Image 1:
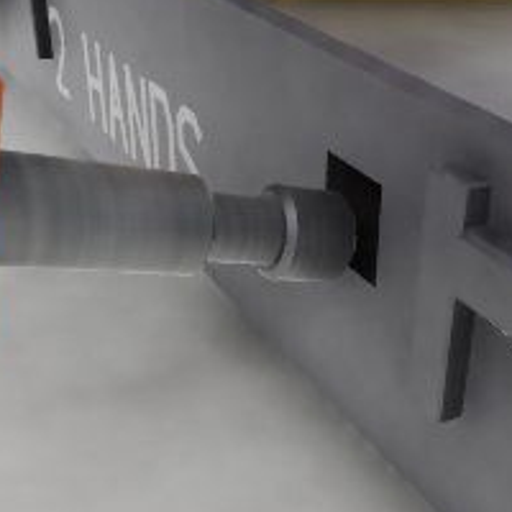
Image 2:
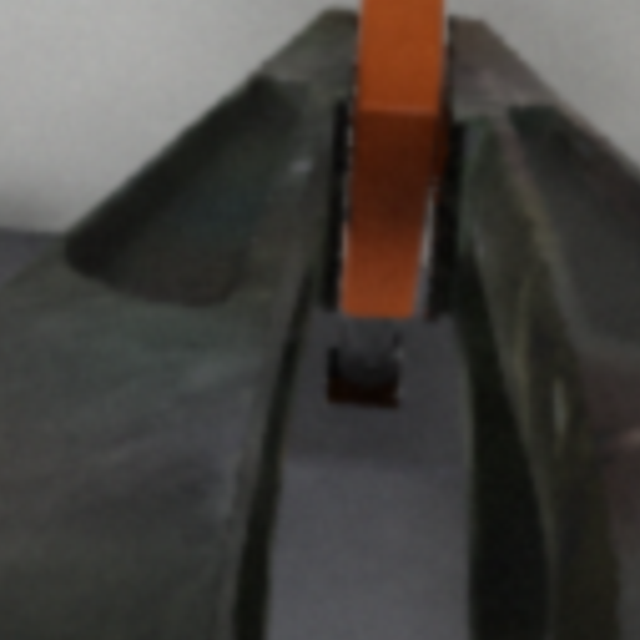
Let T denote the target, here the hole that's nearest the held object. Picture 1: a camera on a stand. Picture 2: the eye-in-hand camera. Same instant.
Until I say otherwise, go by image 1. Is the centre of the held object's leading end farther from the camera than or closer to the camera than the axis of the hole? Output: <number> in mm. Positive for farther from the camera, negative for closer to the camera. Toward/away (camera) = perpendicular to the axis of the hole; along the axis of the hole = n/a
1.1
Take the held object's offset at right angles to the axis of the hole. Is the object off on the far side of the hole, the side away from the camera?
Yes
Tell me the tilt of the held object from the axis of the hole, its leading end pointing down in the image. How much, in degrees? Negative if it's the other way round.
12
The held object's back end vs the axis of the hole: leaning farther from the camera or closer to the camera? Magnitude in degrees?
closer, 7 degrees
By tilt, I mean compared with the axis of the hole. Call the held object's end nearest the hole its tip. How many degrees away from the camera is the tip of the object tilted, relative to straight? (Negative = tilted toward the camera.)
7°
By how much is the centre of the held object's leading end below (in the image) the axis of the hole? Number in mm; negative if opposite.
1.4
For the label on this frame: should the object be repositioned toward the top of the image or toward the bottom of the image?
Top
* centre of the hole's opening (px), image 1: [351, 218]
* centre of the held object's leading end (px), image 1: [334, 237]
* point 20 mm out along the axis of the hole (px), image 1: [122, 255]
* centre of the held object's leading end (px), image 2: [368, 361]
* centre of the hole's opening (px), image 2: [364, 378]
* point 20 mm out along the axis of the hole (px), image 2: [376, 267]
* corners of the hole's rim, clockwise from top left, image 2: [329, 347], [401, 353], [399, 409], [324, 403]
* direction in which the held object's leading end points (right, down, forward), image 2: [-0.06, 0.56, 0.82]
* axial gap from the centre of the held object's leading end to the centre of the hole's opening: 1.4 mm
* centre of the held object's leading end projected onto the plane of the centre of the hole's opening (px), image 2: [367, 368]
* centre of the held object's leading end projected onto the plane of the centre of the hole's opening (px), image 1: [348, 234]
